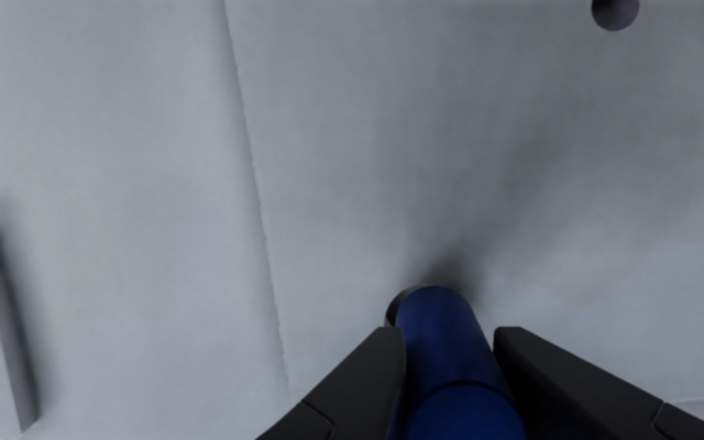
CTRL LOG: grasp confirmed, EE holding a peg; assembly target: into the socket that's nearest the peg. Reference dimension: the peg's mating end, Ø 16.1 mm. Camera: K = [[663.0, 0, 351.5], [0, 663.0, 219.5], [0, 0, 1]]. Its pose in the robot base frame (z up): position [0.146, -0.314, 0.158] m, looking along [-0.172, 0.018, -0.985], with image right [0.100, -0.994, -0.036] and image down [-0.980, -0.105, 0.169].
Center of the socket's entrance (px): [425, 323]
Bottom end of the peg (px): [435, 322]
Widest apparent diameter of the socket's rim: 82 px
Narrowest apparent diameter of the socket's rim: 77 px
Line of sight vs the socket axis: 19°
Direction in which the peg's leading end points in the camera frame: [0.04, -0.15, 0.99]
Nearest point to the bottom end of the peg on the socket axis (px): [427, 332]
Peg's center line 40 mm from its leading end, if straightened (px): [459, 413]
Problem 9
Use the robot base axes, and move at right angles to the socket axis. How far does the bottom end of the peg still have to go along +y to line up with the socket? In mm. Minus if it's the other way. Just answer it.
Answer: +1
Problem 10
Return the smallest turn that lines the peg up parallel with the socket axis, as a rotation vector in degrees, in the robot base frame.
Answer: [0, -1, 0]
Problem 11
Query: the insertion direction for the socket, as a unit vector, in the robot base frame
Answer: [0.00, 0.00, -1.00]
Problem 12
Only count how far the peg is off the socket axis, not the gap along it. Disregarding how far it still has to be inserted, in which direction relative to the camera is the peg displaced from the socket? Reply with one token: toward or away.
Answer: toward
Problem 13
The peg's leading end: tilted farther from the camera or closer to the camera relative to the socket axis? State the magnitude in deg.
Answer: Farther, 1°
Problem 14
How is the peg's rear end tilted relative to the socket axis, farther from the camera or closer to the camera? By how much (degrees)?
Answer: Closer, 1°
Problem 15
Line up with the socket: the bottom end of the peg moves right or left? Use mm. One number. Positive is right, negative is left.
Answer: -2
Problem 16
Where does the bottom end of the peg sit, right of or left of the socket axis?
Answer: Right
